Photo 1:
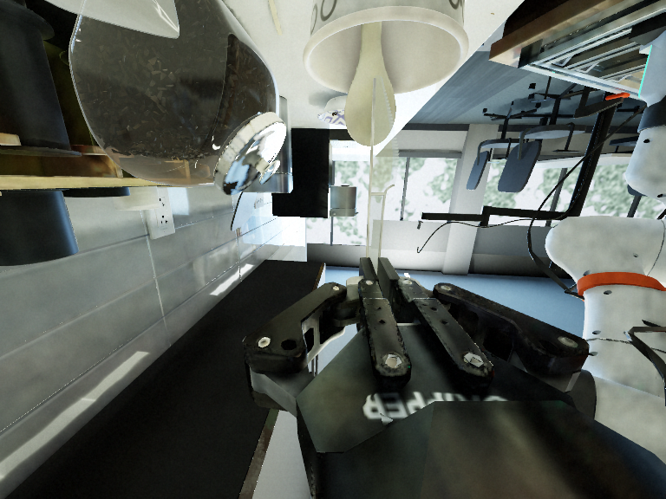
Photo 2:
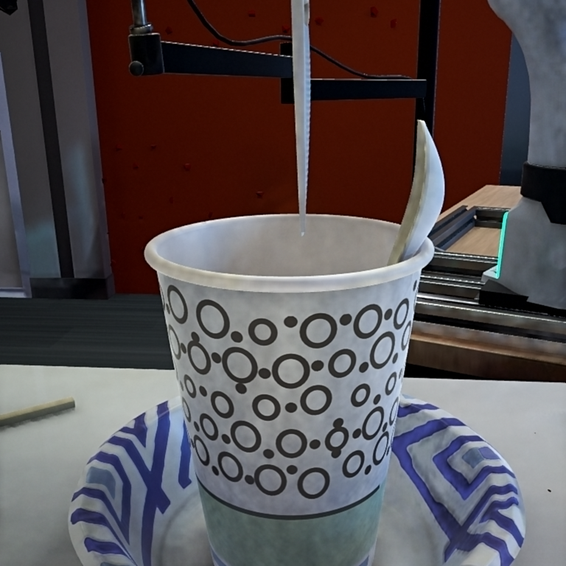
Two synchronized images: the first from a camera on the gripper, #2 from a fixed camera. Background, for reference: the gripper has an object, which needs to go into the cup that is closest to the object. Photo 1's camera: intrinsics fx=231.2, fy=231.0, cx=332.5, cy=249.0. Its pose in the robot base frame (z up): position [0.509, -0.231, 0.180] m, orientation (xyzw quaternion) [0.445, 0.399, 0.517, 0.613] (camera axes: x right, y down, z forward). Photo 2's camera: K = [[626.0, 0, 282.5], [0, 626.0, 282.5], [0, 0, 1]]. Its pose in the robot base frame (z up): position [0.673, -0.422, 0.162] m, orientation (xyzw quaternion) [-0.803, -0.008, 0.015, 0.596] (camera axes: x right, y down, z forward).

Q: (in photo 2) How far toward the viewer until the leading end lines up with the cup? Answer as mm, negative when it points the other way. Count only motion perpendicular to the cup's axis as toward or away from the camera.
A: -0.2

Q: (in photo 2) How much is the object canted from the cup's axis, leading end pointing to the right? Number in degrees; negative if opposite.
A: 1.1

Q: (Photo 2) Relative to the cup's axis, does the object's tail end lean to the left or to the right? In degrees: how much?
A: 1.1 degrees left
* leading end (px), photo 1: [379, 75]
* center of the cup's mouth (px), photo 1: [379, 68]
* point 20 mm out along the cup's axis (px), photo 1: [376, 108]
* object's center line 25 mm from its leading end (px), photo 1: [376, 121]
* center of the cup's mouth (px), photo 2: [287, 239]
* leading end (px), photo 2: [302, 235]
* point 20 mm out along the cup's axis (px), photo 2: [286, 175]
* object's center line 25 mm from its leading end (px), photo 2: [300, 153]
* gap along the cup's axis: 1.5 mm
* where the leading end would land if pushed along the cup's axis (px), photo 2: [302, 239]
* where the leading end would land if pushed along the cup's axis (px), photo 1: [379, 72]
